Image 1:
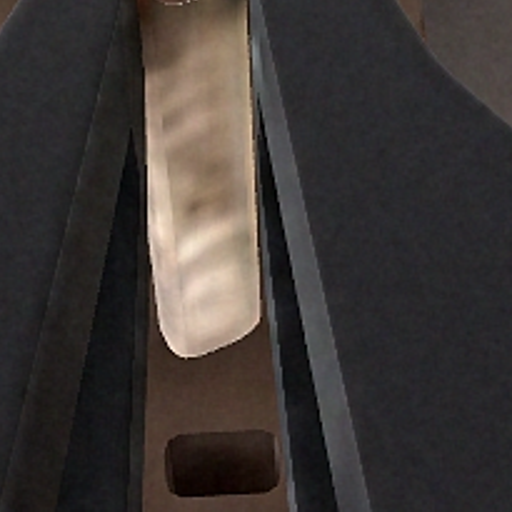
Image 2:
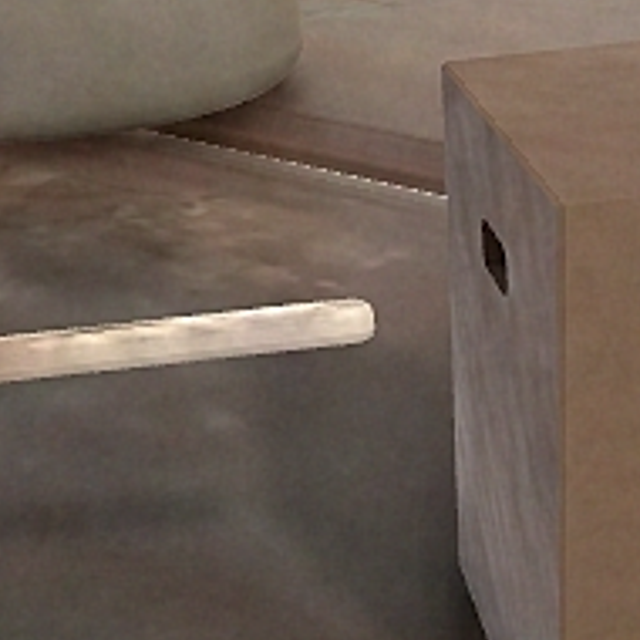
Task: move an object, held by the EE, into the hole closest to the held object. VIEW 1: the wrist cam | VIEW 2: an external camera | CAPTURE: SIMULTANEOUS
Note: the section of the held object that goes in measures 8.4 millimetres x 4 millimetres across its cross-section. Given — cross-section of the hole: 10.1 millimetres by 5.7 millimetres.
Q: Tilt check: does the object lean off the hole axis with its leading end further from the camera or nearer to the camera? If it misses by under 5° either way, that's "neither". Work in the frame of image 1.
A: neither

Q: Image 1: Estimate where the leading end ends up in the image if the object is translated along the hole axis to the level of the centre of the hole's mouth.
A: x=217, y=403

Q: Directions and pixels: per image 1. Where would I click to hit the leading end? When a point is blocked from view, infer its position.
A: x=211, y=333

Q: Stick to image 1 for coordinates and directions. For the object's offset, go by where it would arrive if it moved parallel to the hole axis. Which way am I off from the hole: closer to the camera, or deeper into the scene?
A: Deeper into the scene.

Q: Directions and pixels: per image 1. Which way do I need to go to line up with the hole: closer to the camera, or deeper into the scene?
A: Closer to the camera.

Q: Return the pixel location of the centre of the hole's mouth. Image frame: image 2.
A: x=494, y=257

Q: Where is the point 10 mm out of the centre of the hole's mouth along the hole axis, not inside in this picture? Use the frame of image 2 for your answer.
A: x=398, y=267

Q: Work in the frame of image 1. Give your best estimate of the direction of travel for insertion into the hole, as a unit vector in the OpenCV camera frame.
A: [0.06, 0.67, 0.74]

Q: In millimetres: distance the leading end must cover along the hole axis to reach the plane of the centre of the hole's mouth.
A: 13.1 mm

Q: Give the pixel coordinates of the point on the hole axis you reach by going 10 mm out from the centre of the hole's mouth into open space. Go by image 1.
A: x=217, y=411

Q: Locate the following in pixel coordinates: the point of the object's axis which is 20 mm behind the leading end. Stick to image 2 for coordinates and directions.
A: x=183, y=339

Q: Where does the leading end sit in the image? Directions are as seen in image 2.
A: x=372, y=318

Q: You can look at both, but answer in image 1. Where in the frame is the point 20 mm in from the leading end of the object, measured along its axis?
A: x=200, y=208

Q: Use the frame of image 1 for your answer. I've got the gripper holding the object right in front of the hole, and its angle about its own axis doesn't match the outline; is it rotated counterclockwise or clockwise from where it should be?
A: It's rotated 20.9° counterclockwise from where it should be.

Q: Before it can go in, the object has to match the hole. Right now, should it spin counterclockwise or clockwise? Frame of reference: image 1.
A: clockwise

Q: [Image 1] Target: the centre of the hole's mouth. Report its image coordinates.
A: x=222, y=463

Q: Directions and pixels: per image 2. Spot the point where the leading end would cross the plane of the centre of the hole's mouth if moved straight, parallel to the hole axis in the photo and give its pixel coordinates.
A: x=495, y=305
